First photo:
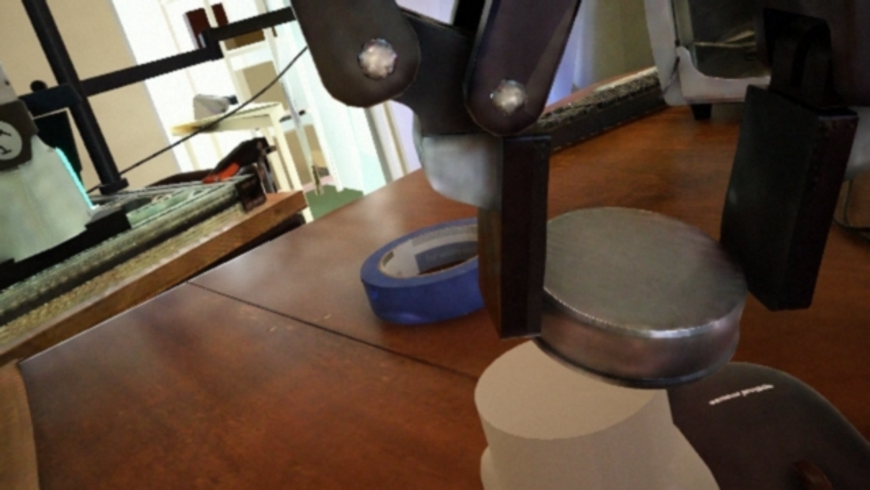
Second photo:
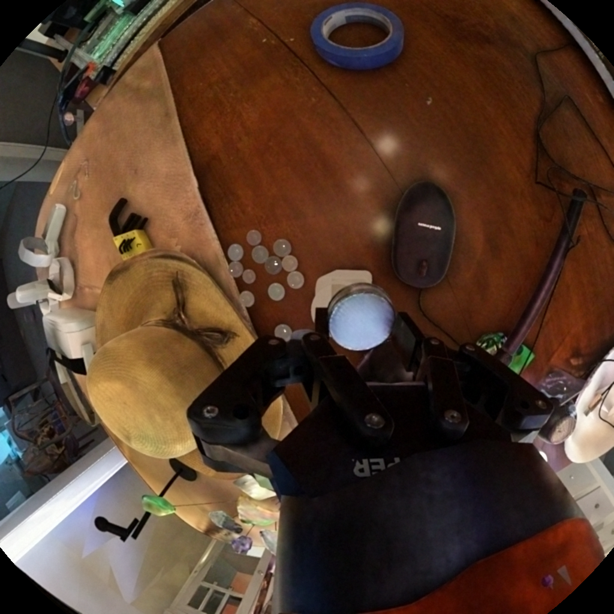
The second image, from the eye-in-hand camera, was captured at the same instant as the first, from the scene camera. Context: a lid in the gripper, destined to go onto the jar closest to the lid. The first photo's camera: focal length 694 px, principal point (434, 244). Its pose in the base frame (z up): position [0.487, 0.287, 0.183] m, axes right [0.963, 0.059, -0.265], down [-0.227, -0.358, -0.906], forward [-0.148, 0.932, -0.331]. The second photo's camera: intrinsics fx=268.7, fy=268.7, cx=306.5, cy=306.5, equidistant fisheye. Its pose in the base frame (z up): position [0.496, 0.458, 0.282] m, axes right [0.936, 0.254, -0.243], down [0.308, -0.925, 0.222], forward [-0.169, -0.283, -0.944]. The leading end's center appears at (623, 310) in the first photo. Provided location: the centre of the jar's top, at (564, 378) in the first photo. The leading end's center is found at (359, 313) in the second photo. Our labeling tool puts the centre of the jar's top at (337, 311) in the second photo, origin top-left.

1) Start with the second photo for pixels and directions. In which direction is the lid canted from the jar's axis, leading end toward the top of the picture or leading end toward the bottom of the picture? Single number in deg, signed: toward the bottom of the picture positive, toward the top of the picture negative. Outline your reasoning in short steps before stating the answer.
Leading end at (359, 313)
10 mm back along its center line: (362, 322)
If it were straight, that would be at (358, 317)
The difference has a component of 4.5 px toward the bottom of the picture
At about 1.58 px/mm, that's 4.5 / 1.58 = 2.8 mm
Its rear end leans asin(2.8 / 10) = 16° that way, so its leading end points toward the top of the picture
So: -16
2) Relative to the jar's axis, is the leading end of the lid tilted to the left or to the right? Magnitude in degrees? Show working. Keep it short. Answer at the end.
Leading end at (359, 313)
10 mm back along its center line: (362, 322)
If it were straight, that would be at (358, 317)
The difference has a component of 3.4 px to the right
At about 1.63 px/mm, that's 3.4 / 1.63 = 2.1 mm
Its rear end leans asin(2.1 / 10) = 12° that way, so its leading end points to the left
So: left, 12°
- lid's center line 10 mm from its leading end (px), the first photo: (631, 270)
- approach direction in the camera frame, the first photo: [0.26, 0.91, 0.33]
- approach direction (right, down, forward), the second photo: [0.24, -0.22, 0.94]
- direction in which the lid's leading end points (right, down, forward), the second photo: [0.02, -0.49, 0.87]
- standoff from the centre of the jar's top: 8.9 mm
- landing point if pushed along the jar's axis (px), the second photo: (360, 310)
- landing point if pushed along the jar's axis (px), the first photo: (631, 348)
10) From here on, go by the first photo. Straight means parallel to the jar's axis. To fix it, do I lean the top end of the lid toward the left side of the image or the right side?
Left side
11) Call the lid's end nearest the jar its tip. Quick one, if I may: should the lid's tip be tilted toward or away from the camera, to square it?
Toward
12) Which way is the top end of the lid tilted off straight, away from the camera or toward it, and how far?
Toward the camera, 12 degrees
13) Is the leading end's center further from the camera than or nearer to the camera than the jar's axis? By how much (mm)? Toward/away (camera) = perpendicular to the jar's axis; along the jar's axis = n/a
further, 6.4 mm
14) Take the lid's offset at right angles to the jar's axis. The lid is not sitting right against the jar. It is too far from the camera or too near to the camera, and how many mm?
Too far from the camera, by 6.4 mm.
